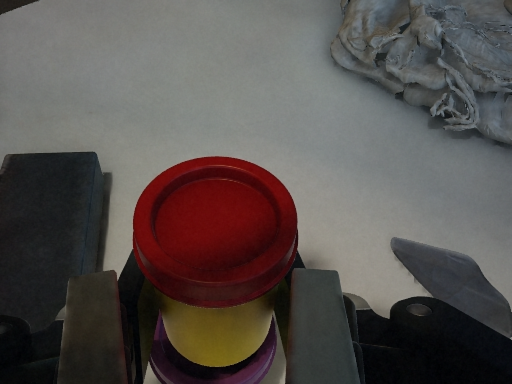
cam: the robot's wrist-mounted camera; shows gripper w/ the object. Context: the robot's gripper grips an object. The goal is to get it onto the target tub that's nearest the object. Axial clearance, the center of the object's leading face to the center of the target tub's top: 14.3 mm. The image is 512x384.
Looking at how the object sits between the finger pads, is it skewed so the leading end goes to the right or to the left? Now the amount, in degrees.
left, 0.9°
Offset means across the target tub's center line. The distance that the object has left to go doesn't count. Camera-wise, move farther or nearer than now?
Farther
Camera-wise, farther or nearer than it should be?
Nearer
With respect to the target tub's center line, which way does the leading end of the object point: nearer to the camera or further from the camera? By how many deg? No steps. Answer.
further, 1.1°
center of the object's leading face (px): (217, 316)
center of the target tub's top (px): (211, 327)
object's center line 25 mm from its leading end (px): (217, 278)
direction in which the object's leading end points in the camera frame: [-0.05, 0.65, 0.76]
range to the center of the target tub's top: 19.2 cm
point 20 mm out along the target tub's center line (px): (210, 299)
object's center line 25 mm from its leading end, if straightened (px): (217, 276)
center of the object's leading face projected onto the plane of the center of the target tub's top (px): (218, 335)
